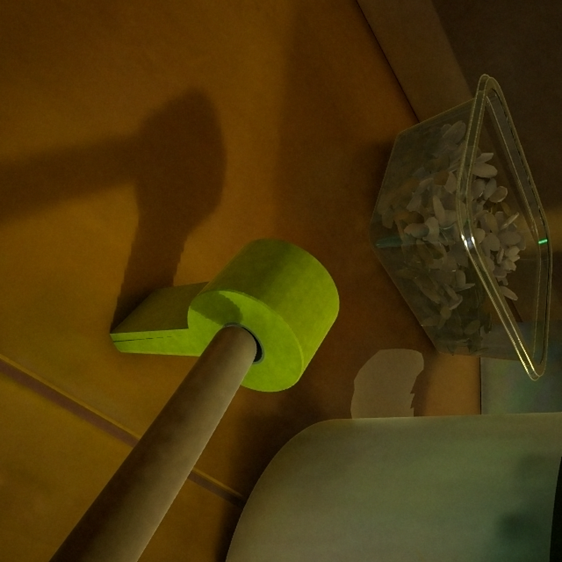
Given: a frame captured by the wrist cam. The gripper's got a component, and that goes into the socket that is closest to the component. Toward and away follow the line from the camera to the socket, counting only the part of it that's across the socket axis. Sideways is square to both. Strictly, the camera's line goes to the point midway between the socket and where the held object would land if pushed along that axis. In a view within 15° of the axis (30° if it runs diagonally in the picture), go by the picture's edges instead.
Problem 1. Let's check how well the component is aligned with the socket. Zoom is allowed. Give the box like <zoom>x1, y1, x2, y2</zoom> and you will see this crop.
<zoom>100, 230, 320, 450</zoom>
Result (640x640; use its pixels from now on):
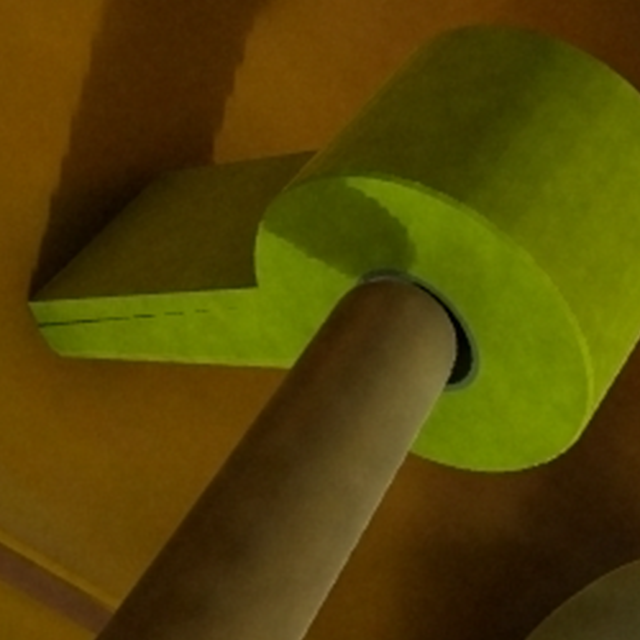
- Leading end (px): (405, 321)
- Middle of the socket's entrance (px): (415, 331)
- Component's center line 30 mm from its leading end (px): (263, 549)
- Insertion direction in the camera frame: [0.44, -0.56, 0.70]
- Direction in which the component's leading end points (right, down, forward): [0.30, -0.49, 0.82]
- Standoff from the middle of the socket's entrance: 6.8 mm
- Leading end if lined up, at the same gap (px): (380, 378)
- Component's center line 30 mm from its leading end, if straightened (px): (214, 568)
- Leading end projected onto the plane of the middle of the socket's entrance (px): (441, 274)
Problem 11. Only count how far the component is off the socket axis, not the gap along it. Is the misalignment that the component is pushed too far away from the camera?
No
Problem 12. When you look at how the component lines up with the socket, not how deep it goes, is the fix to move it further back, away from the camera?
Yes
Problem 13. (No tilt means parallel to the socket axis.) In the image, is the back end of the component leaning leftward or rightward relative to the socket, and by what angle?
Rightward, 3.9°
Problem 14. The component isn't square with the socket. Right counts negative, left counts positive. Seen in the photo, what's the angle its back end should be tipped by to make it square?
3.9°
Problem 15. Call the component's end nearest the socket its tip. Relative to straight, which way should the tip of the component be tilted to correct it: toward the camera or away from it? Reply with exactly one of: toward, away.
toward
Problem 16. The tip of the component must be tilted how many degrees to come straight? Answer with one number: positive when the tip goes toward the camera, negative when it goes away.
+11.1°
